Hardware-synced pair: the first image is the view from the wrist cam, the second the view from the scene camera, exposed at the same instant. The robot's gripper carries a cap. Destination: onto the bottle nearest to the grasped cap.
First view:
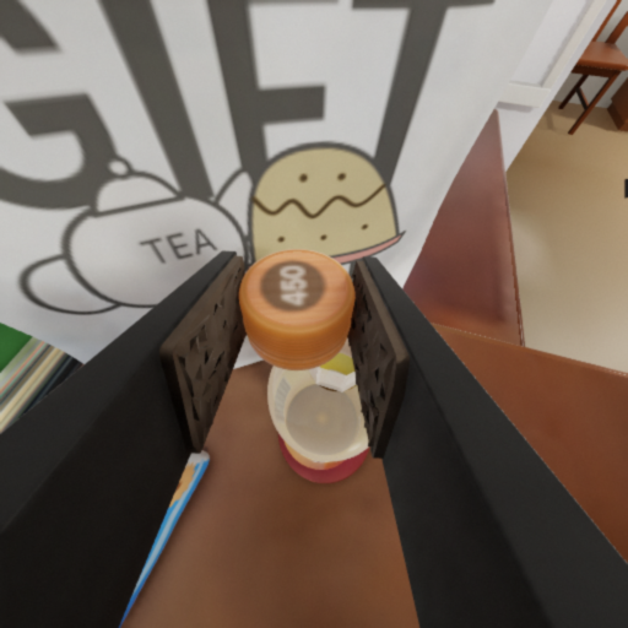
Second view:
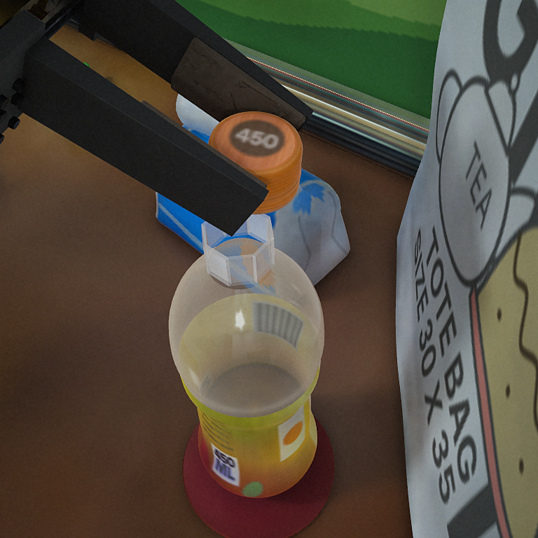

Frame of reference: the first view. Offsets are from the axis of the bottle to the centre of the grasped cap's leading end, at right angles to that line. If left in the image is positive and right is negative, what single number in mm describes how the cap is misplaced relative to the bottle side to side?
+15 mm

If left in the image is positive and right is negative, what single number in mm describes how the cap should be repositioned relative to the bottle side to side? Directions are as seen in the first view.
-15 mm

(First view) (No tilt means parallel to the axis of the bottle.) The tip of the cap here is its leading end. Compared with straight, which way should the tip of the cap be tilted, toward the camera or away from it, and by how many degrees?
Away from the camera, 6°

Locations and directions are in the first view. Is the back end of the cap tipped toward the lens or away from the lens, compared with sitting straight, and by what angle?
Away from the lens, 6°
